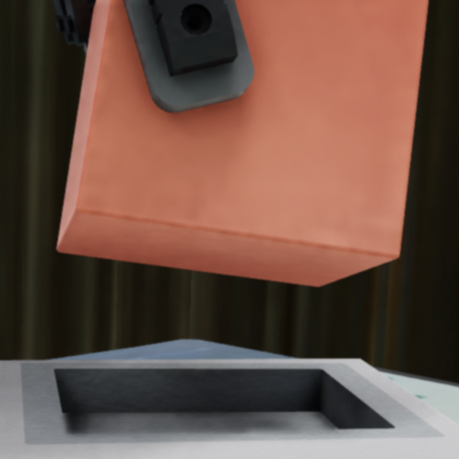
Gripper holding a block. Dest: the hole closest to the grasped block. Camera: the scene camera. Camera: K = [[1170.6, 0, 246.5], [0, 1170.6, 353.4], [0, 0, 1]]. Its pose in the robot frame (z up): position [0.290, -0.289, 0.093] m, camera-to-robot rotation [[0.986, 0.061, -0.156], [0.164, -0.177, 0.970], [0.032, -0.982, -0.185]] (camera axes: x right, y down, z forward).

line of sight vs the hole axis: 77°
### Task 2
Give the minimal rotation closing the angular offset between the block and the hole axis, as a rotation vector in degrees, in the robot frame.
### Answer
[15, -2, 0]
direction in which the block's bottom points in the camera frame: [-0.11, 0.99, -0.07]
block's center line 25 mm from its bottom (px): [224, 154]
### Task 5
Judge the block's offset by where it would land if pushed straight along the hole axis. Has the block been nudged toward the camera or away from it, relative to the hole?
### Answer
Toward it
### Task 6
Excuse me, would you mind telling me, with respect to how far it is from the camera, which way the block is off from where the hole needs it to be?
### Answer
Too near the camera
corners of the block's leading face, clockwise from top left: [73, 211], [400, 259], [317, 288], [56, 252]
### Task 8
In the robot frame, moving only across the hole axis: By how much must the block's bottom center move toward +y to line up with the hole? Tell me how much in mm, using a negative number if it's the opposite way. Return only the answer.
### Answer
3.6
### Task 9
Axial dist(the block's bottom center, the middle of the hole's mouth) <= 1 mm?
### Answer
no
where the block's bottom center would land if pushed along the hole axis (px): [209, 399]
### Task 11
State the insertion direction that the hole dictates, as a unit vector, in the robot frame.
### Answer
[0.00, 0.00, -1.00]
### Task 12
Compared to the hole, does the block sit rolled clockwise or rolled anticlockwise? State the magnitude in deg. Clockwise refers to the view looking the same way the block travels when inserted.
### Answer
0°
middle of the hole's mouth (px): [209, 395]
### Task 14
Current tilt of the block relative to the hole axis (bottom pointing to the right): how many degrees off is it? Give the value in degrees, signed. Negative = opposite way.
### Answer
-5
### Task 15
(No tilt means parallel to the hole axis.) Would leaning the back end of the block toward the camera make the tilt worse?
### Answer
No
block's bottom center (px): [212, 255]
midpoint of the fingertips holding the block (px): [180, 134]
